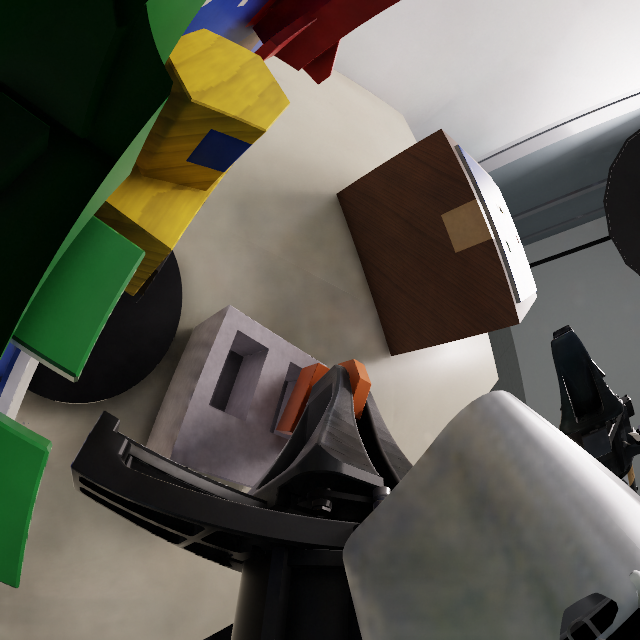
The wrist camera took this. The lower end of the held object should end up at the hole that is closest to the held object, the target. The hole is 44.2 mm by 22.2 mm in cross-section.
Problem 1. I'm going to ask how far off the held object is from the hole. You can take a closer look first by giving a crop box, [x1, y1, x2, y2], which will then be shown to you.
[240, 300, 440, 500]
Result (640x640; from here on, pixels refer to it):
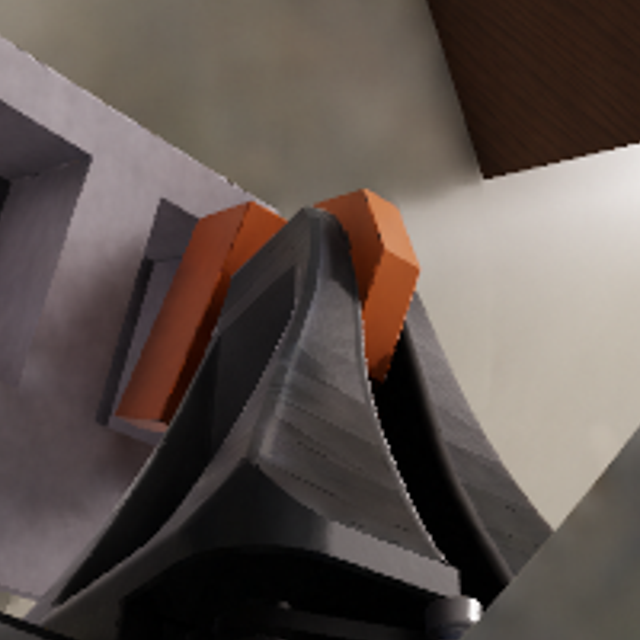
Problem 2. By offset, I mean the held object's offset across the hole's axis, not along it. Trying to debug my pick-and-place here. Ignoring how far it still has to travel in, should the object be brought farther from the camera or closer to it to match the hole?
Closer
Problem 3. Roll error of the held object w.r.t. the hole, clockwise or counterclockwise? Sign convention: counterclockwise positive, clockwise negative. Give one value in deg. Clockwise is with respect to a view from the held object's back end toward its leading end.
-4.8
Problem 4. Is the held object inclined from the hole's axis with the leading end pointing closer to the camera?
No
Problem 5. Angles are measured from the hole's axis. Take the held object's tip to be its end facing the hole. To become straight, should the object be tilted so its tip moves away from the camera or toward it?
It should be tilted so its tip moves toward the camera.
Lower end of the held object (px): [199, 335]
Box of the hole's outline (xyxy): [94, 196, 245, 460]
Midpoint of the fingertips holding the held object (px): [316, 268]
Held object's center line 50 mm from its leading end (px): [347, 319]
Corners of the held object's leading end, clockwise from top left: [199, 217], [278, 261], [199, 455], [113, 415]
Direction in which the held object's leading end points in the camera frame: [-0.46, 0.28, 0.85]
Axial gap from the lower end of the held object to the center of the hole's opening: 0.005 m
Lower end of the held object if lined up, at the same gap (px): [191, 326]
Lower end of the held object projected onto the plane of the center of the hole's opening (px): [182, 337]
